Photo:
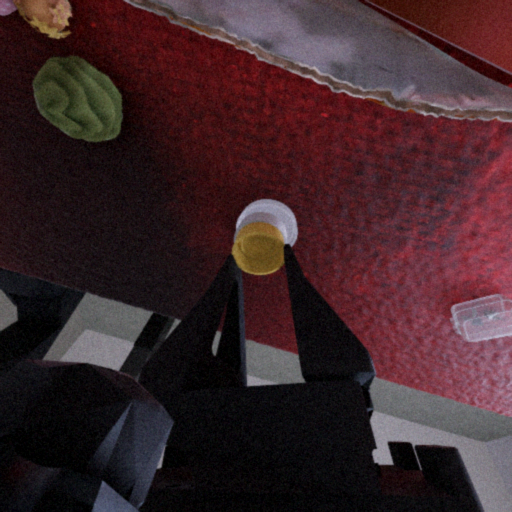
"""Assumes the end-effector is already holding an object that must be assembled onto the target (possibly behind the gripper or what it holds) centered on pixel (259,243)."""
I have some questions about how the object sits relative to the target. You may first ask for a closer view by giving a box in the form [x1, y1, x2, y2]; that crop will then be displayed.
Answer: [190, 180, 310, 300]
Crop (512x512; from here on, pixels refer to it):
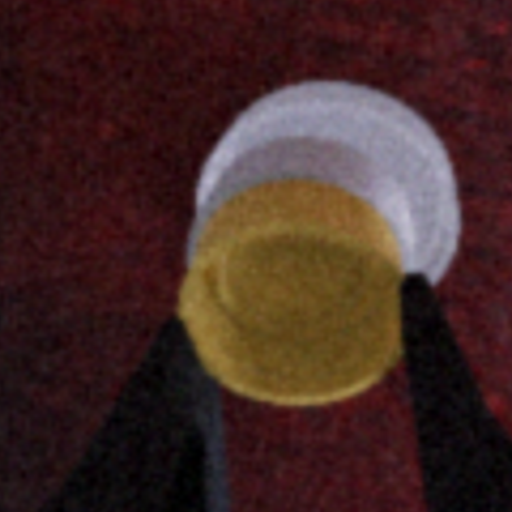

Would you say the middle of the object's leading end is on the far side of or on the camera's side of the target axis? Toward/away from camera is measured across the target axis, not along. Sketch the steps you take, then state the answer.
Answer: Leading end at (298, 263), target at (297, 272)
Gap along the axis ≈ 4.8 mm
Pushed straight on, it lands at (302, 245)
Its miss has a component of 26.9 px towards the camera
Scale that way ≈ 5.43 px/mm
Offset = 26.9 / 5.43 = 5.0 mm
Answer: Camera's side

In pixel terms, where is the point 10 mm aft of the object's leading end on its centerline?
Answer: (295, 306)

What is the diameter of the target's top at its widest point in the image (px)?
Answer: 228 px

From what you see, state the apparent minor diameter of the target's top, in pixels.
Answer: 184 px

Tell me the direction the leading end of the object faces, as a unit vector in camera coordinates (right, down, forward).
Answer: [0.05, -0.64, 0.77]

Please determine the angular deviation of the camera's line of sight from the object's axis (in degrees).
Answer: 36°

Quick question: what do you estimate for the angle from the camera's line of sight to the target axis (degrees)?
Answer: 36°

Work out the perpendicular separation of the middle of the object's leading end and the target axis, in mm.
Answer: 5.0 mm
